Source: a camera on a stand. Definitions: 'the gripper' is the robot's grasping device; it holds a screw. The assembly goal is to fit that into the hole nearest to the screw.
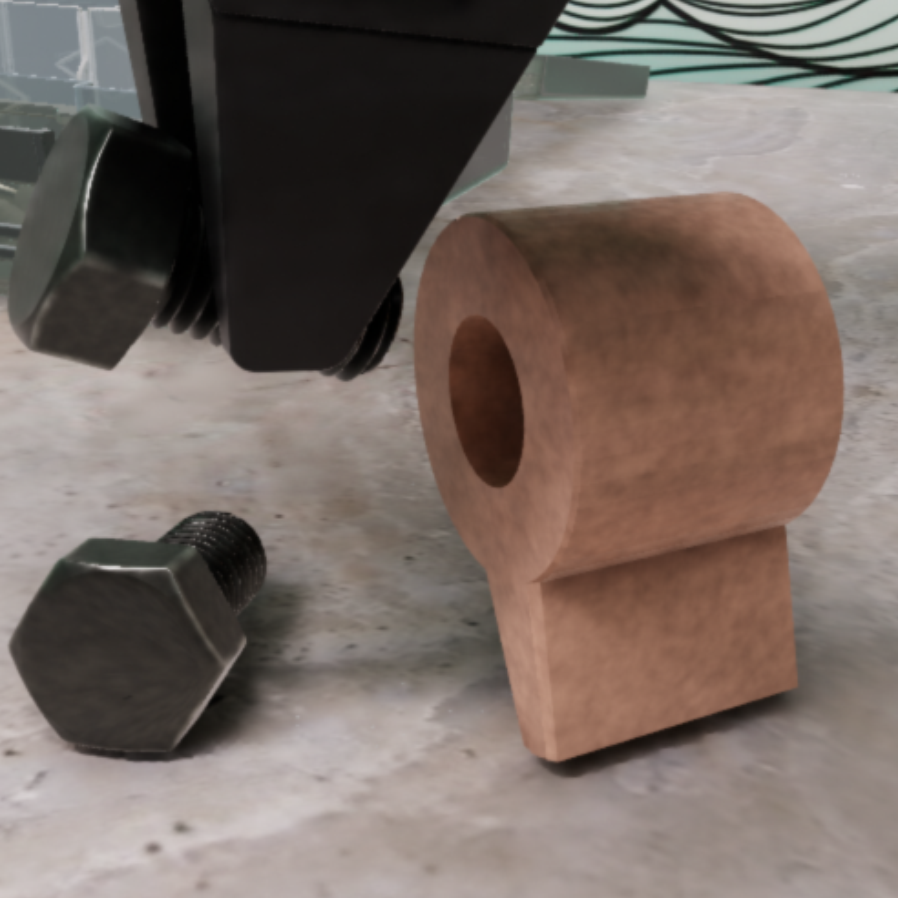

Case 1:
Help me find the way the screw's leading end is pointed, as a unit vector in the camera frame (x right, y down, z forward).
[0.79, 0.25, 0.56]
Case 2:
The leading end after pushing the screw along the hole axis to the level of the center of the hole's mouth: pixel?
(479, 309)
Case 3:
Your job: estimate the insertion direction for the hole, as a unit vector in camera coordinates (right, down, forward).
[0.87, -0.13, 0.47]
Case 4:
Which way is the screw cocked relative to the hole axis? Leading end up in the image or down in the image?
down
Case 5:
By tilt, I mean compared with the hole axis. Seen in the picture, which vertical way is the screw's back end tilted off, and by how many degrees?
Up, 22°
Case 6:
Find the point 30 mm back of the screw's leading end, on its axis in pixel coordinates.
(88, 233)
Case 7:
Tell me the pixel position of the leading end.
(373, 322)
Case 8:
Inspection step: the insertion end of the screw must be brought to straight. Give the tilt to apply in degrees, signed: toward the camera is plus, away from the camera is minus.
9°
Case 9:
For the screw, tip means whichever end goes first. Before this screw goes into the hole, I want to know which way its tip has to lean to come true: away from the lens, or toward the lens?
Toward the lens
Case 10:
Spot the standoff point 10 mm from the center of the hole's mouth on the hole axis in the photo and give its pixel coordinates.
(400, 415)
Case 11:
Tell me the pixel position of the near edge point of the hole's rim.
(522, 399)
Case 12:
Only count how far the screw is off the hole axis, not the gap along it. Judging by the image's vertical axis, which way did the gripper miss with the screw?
Up
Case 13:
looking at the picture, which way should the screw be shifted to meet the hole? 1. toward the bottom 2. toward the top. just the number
1
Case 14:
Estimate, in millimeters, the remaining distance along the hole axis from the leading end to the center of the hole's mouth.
12.2 mm
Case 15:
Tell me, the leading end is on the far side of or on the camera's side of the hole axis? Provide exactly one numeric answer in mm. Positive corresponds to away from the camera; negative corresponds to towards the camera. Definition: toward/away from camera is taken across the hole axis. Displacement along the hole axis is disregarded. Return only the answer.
-2.2
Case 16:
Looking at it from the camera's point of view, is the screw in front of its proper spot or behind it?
front
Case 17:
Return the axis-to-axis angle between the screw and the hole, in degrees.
23°
